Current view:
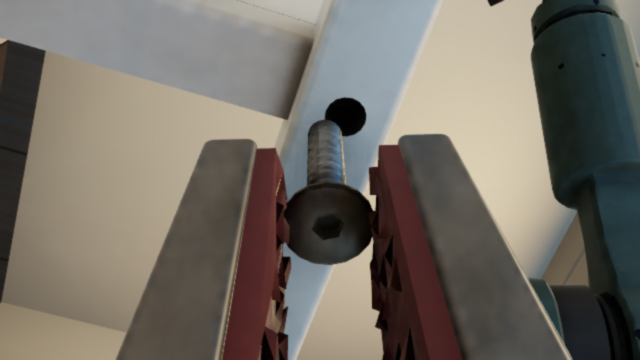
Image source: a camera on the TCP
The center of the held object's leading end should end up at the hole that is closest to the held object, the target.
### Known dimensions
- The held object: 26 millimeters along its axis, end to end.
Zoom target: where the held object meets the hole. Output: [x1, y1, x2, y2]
[200, 60, 440, 300]
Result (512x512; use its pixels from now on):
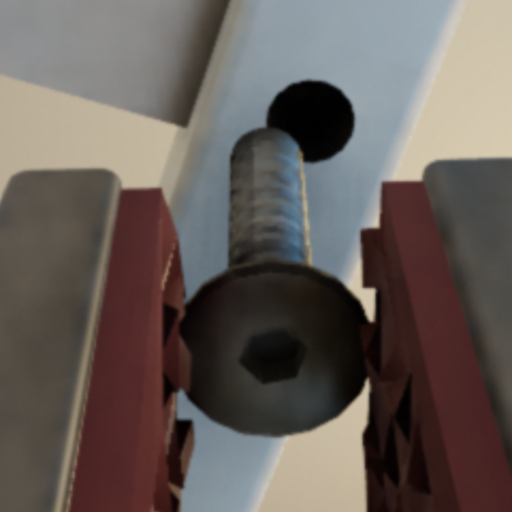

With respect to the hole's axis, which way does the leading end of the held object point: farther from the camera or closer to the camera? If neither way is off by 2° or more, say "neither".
neither

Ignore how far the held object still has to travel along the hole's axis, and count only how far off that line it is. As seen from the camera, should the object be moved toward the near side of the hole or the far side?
far

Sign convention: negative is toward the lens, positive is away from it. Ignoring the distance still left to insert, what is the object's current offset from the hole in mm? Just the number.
-1.2

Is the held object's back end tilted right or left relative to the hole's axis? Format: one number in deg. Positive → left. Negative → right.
0.4

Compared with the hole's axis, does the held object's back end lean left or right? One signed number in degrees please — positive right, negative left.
-0.4
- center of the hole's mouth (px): [310, 122]
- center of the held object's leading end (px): [266, 157]
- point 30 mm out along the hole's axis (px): [337, 332]
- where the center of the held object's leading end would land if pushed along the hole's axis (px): [263, 111]
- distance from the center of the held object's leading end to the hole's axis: 0.0035 m
